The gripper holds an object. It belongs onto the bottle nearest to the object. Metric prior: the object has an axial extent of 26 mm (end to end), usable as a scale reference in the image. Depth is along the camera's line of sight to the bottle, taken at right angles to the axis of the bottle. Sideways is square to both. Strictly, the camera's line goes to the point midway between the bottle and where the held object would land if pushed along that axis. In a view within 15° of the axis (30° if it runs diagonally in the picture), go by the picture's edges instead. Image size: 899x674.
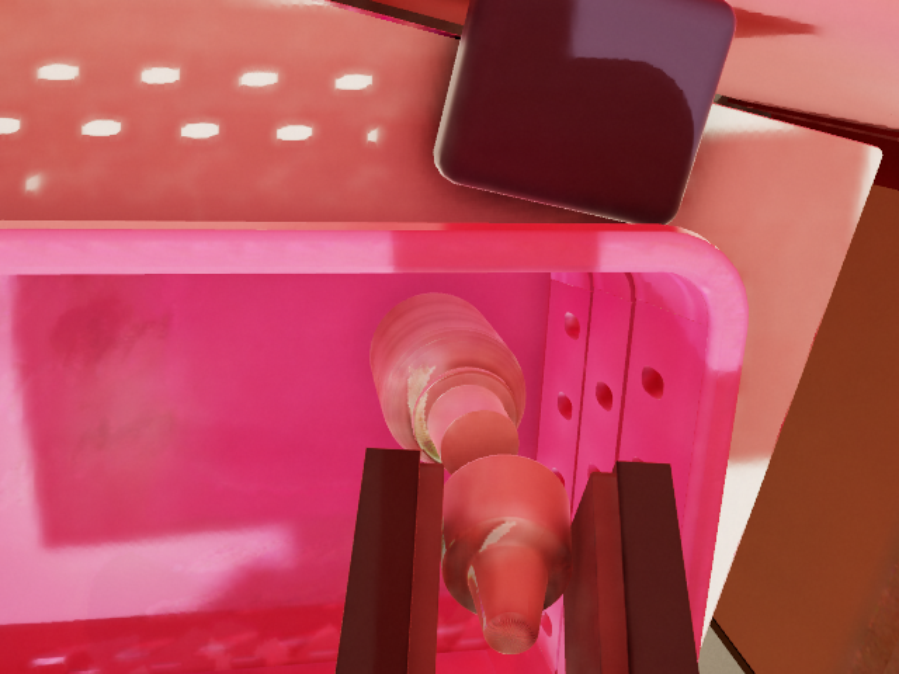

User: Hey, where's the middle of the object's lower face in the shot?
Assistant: (503,507)
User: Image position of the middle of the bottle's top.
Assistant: (479,447)
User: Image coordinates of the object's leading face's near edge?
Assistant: (476,456)
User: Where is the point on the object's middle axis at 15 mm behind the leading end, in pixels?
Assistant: (507,577)
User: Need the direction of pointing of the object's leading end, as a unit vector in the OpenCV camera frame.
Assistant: [0.01, -0.45, 0.89]
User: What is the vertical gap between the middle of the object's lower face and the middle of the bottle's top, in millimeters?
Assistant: 16
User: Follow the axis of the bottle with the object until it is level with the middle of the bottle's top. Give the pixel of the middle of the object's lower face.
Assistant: (479,459)
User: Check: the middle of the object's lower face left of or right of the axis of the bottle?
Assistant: Left
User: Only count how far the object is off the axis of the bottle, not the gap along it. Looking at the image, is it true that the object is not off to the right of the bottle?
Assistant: Yes
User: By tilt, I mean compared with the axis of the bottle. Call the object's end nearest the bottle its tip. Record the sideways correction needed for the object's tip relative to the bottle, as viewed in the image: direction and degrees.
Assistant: Left, 13.5°
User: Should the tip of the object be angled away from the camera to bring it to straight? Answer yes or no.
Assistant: yes
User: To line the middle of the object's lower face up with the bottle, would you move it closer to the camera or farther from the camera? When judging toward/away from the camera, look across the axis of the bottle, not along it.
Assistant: Closer
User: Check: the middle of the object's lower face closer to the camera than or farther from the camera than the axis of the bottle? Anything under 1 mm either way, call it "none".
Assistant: Farther
